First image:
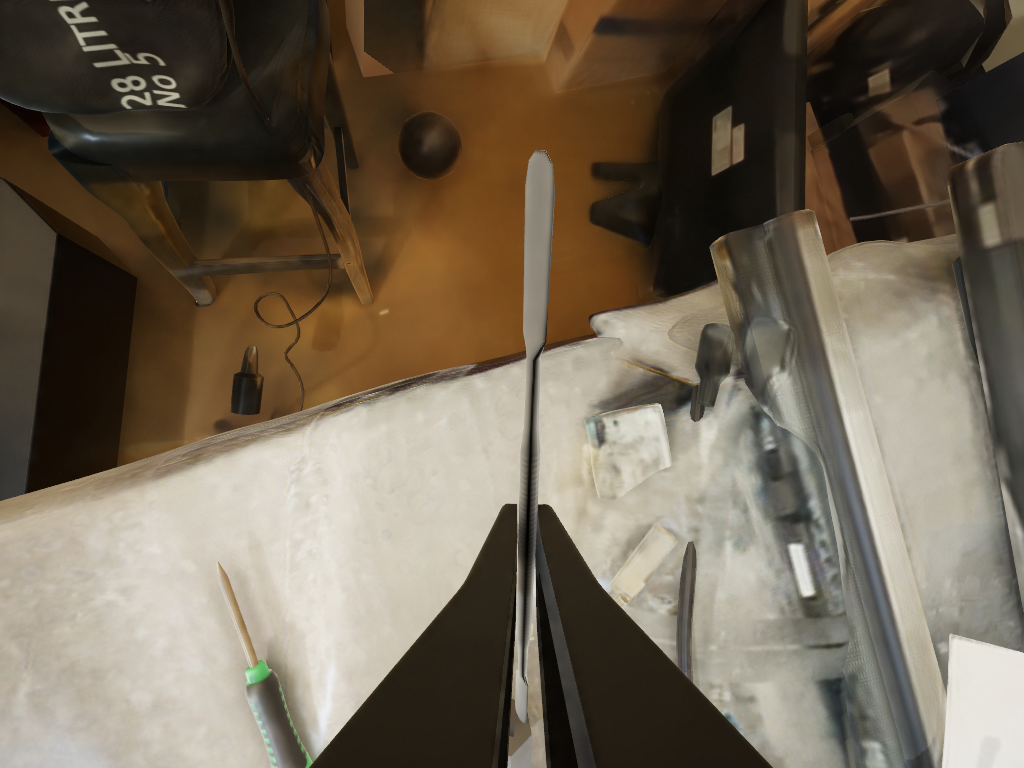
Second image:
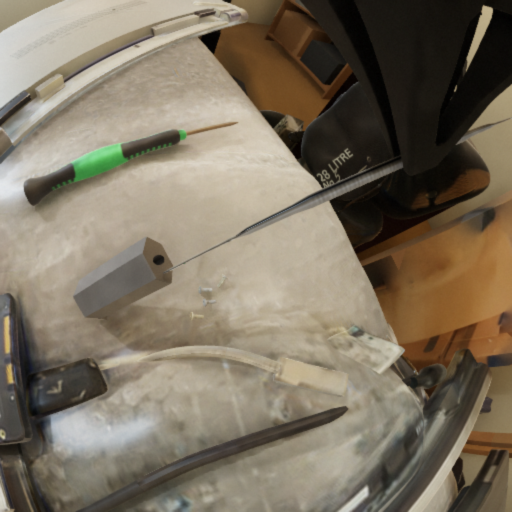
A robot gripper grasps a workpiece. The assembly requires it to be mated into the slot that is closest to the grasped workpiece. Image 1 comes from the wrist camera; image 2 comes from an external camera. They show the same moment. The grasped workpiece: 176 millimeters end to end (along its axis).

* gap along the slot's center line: 1 mm
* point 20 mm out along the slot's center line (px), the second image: [206, 234]
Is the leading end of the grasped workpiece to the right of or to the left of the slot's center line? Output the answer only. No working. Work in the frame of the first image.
right
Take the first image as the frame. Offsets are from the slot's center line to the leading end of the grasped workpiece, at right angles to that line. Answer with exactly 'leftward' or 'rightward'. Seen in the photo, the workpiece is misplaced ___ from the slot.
rightward
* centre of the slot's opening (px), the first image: [505, 724]
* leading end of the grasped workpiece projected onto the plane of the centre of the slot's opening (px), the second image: [162, 273]
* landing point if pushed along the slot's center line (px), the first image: [520, 719]
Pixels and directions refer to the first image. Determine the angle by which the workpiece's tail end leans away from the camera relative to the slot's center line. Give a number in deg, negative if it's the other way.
-0.2
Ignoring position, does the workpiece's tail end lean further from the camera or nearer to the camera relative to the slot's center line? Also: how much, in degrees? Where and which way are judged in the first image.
nearer, 0.2 degrees
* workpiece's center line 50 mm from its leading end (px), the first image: [523, 641]
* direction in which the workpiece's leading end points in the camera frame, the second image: [-0.90, 0.42, 0.14]
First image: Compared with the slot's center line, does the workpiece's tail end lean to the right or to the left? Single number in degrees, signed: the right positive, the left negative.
0.5
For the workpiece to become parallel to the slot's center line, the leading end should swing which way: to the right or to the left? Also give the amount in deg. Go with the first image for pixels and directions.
right, 0.5 degrees
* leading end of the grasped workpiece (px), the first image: [520, 719]
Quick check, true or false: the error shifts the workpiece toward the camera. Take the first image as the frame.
False
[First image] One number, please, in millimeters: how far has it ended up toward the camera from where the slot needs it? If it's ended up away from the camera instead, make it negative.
-1 mm
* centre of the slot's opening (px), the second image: [158, 259]
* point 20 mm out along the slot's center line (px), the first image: [505, 696]
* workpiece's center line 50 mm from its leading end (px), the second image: [299, 206]
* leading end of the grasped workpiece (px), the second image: [164, 272]
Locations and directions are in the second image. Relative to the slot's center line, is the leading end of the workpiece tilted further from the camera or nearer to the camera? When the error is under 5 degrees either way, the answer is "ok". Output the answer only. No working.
ok
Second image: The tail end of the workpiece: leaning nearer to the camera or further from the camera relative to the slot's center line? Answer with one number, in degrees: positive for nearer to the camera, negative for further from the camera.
0.5
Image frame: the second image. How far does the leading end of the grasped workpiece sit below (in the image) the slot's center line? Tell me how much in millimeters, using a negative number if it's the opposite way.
5
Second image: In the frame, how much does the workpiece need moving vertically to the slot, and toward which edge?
5 mm, toward the top edge
